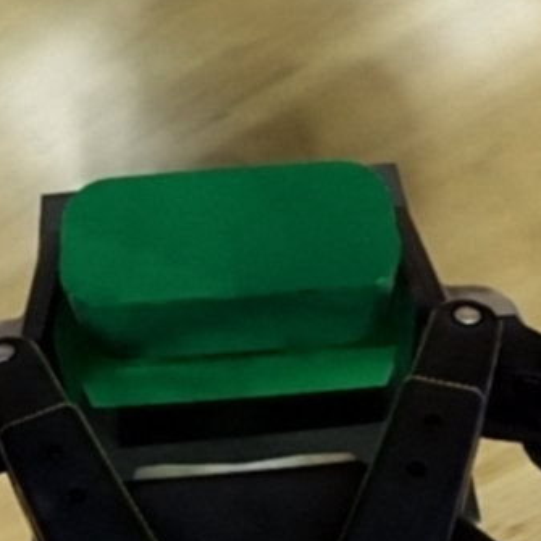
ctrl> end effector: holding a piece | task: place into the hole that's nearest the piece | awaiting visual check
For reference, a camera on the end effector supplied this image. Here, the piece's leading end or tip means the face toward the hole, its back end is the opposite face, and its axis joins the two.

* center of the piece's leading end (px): (235, 332)
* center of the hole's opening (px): (248, 363)
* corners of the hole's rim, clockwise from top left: (103, 309), (377, 284), (405, 419), (106, 448)
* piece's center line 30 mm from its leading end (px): (229, 257)
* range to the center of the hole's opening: 18.2 cm
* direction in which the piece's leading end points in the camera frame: [0.05, 0.51, 0.86]
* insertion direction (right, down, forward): [0.04, 0.51, 0.86]
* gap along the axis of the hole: 13 mm
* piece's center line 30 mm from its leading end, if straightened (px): (231, 257)
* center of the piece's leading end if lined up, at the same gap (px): (248, 337)
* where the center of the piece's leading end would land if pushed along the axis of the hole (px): (236, 359)
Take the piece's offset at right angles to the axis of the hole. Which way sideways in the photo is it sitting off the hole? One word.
left
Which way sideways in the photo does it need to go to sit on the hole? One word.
right
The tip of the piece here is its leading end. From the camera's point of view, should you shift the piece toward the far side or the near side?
The near side
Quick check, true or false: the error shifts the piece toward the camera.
False
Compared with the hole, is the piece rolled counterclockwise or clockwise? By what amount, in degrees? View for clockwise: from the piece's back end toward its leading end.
clockwise, 1 degree
